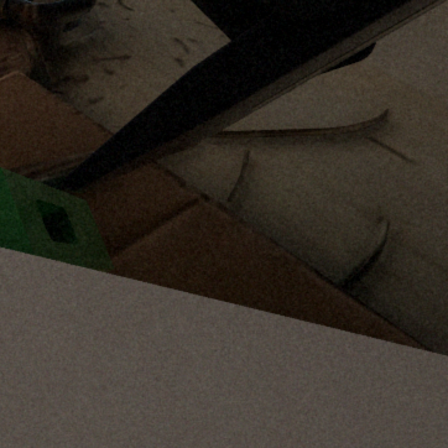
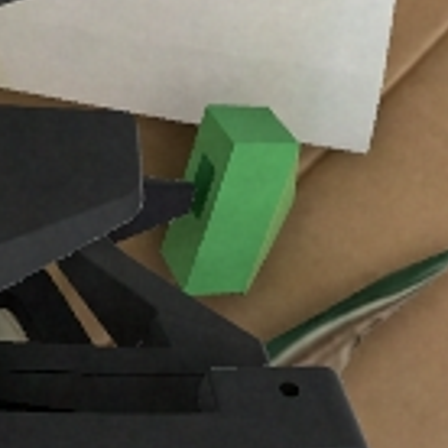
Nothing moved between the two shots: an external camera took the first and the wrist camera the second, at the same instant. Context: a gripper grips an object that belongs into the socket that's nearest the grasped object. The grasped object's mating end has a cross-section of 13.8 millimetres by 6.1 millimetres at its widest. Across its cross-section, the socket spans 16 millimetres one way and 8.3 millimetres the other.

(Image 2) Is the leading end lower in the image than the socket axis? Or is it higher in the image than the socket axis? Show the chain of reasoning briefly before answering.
Leading end at (191, 197), socket at (200, 186)
Gap along the axis ≈ 4.7 mm
Pushed straight in, it lands at (209, 197)
Its miss has a component of 10.4 px down in the image
Scale that way ≈ 4.05 px/mm
Offset = 10.4 / 4.05 = 2.6 mm
Answer: Lower
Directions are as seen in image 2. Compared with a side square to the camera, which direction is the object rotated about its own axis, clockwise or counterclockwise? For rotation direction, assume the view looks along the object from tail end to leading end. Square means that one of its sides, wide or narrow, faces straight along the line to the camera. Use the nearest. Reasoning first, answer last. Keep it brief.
Across its leading end, its midline runs from (189, 212) to (194, 181)
Square to the camera, that would run from (194, 215) to (189, 179)
So it's rolled about 34° clockwise
Answer: Clockwise
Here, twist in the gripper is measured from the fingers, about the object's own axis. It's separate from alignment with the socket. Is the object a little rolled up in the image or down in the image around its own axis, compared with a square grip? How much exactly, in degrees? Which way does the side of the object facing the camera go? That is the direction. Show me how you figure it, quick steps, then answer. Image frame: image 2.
Across its leading end, its midline runs from (189, 212) to (194, 181)
Square in the fingers, that would run from (187, 211) to (196, 183)
So it's rolled about 8° up in the image
Answer: Up, 8°
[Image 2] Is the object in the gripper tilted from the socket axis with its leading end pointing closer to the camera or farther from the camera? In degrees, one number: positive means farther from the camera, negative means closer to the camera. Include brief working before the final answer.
If it were straight, the object would be seen about 63° from end-on
It's seen about 60° from end-on
Its tail end leans 63 - 60 = 3° closer to the camera, so its leading end points farther from the camera
Answer: +3
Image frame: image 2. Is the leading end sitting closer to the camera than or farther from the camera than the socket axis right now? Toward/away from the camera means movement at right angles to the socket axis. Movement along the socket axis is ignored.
Closer
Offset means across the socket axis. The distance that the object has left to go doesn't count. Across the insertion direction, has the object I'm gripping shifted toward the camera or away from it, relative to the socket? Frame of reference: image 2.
It has shifted toward the camera.
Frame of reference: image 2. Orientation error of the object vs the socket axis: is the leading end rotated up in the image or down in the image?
Up
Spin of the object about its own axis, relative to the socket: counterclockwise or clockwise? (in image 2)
Counterclockwise
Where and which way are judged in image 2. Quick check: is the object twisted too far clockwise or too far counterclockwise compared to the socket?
counterclockwise
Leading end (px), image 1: (69, 187)
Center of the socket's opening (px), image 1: (58, 223)
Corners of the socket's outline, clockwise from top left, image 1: (34, 198), (64, 207), (79, 245), (51, 241)
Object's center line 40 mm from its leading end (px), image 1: (287, 51)
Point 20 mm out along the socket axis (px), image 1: (160, 174)
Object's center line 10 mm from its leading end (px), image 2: (155, 202)
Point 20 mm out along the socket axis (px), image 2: (126, 187)
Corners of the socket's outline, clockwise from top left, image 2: (203, 150), (216, 169), (198, 222), (186, 203)
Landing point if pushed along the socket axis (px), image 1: (47, 198)
